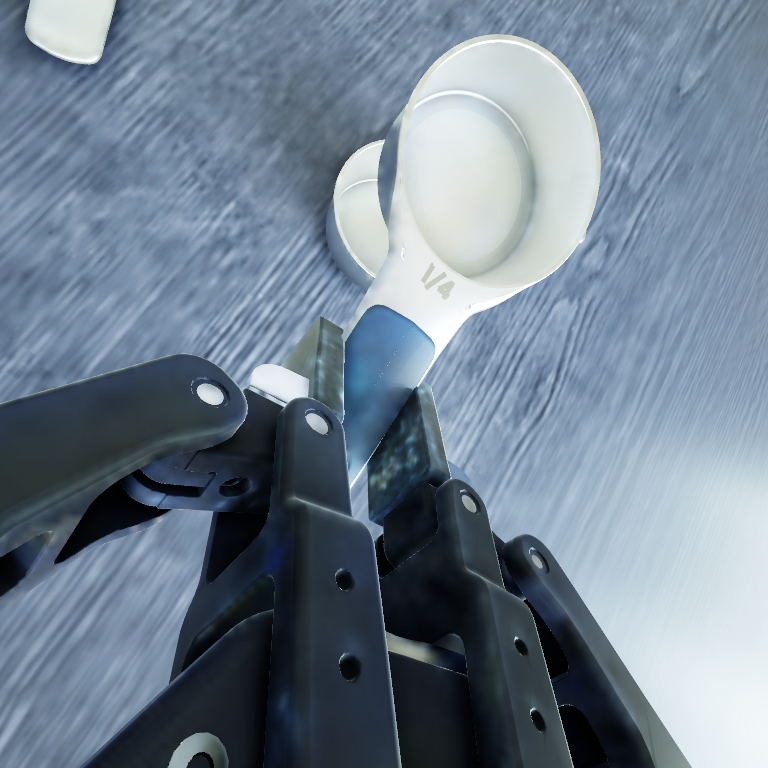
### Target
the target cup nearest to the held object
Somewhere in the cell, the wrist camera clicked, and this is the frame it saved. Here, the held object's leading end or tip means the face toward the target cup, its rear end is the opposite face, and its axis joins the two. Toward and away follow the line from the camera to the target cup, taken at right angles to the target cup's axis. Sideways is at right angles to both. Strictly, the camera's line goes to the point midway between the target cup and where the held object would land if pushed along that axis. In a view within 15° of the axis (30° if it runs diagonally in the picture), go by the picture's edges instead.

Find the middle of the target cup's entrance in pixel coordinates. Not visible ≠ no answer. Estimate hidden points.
[407, 214]

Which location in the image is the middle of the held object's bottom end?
[459, 189]

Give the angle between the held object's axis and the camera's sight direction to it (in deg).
30.4

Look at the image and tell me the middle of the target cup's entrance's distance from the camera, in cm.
20.9 cm

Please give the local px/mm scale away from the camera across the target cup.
2.0

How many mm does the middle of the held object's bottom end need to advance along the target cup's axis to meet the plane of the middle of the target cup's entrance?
57.5 mm

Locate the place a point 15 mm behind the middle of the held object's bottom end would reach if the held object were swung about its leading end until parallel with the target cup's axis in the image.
[489, 165]

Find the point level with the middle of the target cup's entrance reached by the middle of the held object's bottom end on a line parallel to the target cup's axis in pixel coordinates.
[387, 249]

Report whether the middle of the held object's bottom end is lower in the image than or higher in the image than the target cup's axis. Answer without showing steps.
Lower

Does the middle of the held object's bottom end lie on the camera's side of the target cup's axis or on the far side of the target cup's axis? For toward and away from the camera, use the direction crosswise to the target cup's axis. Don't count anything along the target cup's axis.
Camera's side

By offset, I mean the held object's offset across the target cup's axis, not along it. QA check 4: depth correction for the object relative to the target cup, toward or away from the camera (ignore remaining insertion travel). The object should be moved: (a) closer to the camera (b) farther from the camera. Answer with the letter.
b

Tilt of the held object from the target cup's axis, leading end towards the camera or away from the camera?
Away

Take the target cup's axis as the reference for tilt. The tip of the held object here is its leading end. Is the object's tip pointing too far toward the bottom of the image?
No

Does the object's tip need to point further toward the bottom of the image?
Yes
